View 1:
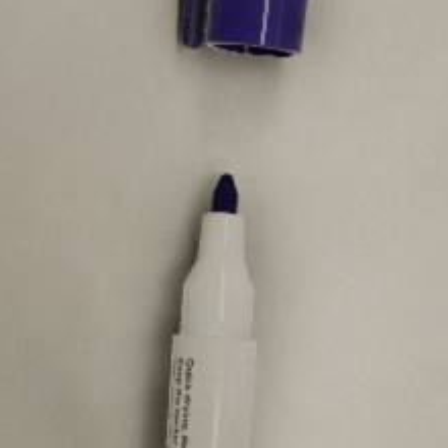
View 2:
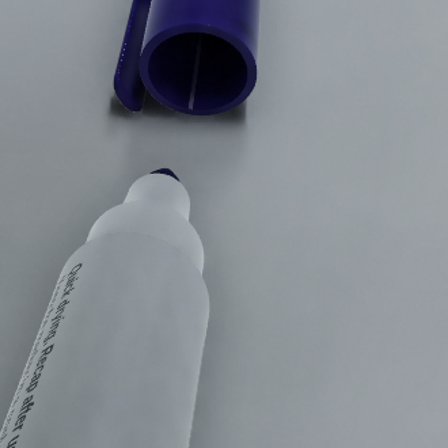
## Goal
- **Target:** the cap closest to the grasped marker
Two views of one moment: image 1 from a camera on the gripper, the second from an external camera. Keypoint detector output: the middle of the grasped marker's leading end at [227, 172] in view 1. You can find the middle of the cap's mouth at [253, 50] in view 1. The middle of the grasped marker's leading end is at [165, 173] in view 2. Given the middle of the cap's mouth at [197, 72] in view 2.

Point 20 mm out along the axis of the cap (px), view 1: [239, 182]
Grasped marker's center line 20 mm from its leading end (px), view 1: [218, 290]
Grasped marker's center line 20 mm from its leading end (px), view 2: [144, 257]
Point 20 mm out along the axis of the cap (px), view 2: [183, 178]
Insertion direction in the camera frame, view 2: [0.13, -0.57, 0.81]
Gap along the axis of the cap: 18.7 mm
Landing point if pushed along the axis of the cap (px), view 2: [180, 74]
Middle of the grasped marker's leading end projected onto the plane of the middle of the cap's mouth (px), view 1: [239, 48]

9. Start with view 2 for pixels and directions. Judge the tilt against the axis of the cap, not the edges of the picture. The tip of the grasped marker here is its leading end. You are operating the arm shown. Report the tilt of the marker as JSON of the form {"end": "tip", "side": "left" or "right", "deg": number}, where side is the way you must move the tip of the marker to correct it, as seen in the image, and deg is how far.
{"end": "tip", "side": "left", "deg": 2.6}

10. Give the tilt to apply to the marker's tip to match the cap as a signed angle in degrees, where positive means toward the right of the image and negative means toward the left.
-2.6°

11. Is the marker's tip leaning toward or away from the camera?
It's leaning away from the camera.

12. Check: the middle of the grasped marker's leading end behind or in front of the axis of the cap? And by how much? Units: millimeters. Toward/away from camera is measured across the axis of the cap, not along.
0.9 mm behind

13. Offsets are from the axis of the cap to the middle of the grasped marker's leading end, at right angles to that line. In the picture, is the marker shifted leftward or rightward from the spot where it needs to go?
It's shifted leftward.

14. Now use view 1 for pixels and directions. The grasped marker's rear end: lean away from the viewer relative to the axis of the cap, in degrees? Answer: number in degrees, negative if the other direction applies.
-18.3

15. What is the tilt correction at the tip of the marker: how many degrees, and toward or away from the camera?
18.3° toward the camera

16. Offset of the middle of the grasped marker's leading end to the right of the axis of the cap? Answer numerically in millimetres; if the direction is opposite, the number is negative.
-2.3
